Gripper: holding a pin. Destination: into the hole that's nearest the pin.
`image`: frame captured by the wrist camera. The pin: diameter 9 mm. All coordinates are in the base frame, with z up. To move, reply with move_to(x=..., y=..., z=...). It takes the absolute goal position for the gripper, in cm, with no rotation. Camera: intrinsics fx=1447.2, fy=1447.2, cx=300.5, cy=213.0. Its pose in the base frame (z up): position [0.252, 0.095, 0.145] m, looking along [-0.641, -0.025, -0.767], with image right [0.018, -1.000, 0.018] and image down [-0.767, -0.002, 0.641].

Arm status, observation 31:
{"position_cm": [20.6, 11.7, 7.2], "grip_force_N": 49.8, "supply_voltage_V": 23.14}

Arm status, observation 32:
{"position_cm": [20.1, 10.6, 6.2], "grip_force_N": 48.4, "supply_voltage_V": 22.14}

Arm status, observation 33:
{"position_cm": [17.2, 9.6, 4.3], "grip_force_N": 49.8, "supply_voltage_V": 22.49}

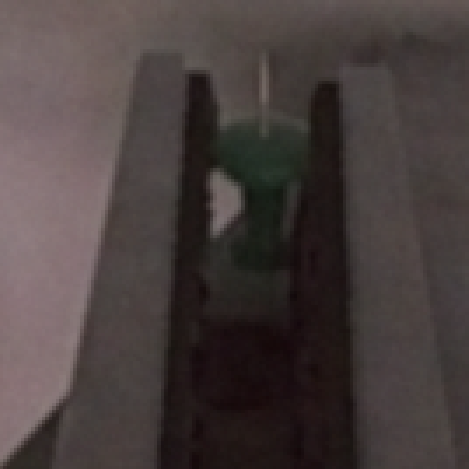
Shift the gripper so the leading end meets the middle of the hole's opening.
move_to(x=16.7, y=9.8, z=5.2)

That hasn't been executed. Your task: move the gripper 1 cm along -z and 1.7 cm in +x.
move_to(x=18.9, y=9.6, z=3.3)

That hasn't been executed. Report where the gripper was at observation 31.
[20.6, 11.7, 7.2]
